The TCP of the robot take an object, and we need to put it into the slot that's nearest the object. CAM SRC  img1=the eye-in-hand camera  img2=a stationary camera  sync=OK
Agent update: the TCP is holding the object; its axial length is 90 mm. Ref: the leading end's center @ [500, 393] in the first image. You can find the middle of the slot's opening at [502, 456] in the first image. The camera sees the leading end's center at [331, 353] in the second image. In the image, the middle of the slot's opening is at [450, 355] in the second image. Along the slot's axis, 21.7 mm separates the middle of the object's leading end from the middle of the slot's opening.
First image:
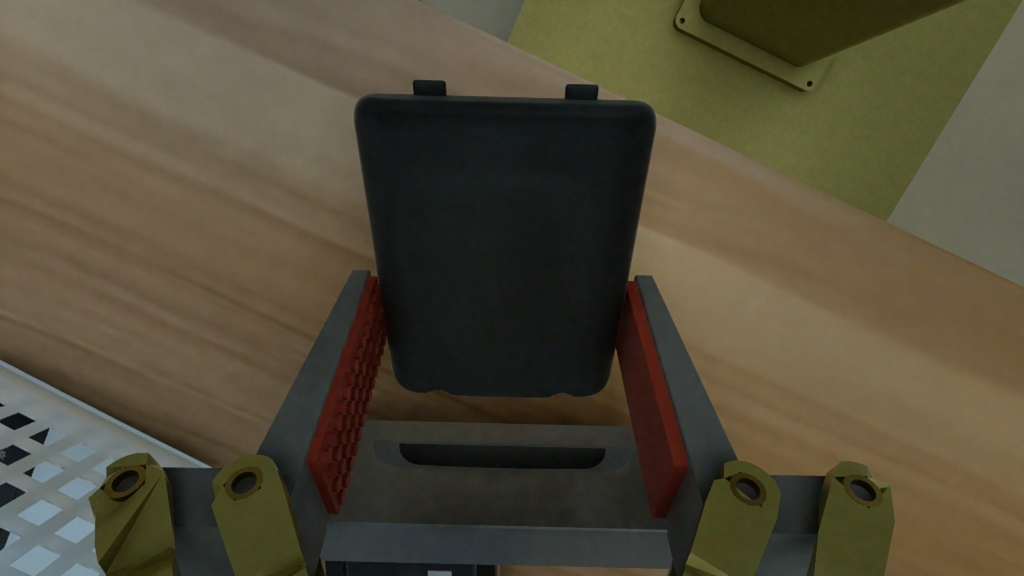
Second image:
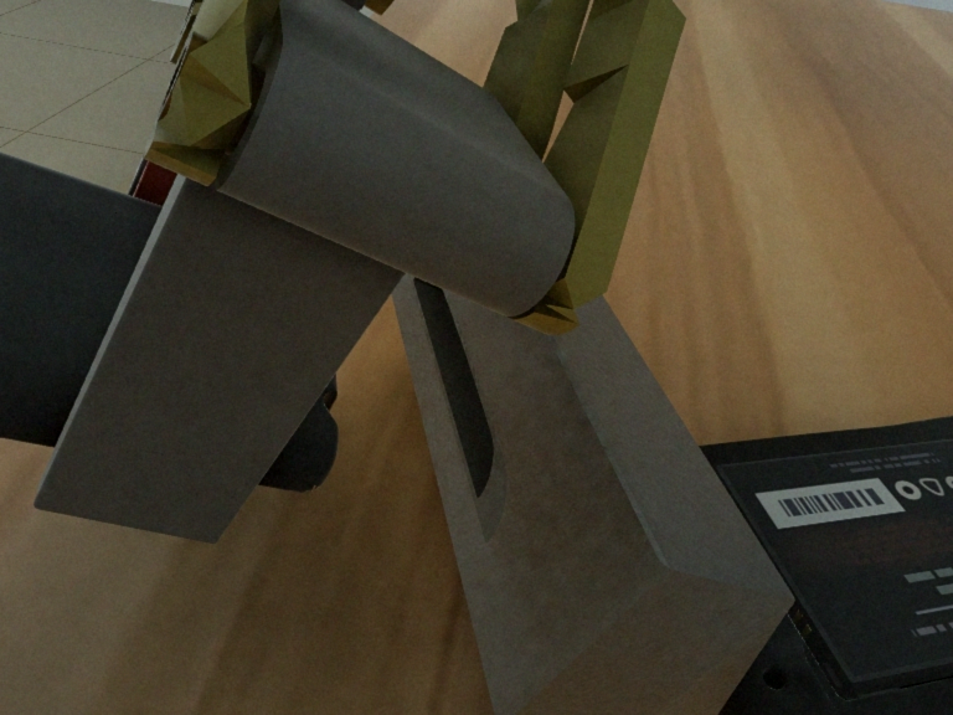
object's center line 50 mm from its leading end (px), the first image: [502, 253]
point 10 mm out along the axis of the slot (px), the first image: [502, 438]
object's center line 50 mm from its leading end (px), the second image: [27, 269]
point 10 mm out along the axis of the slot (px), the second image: [406, 339]
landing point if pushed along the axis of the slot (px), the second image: [430, 387]
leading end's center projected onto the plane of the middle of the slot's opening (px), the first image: [500, 435]

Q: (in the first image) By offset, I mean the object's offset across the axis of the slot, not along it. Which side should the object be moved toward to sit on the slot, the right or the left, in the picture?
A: right

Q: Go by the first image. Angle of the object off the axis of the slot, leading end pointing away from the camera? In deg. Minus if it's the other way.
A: -4

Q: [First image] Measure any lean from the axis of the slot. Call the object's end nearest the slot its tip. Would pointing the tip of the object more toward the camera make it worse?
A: Yes

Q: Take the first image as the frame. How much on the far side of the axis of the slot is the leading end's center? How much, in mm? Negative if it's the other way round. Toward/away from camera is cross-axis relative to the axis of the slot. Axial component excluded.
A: 7.9

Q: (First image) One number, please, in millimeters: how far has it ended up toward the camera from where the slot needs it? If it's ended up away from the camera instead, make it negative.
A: -7.9 mm

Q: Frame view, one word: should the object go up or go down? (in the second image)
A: up

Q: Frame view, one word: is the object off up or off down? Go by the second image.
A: down
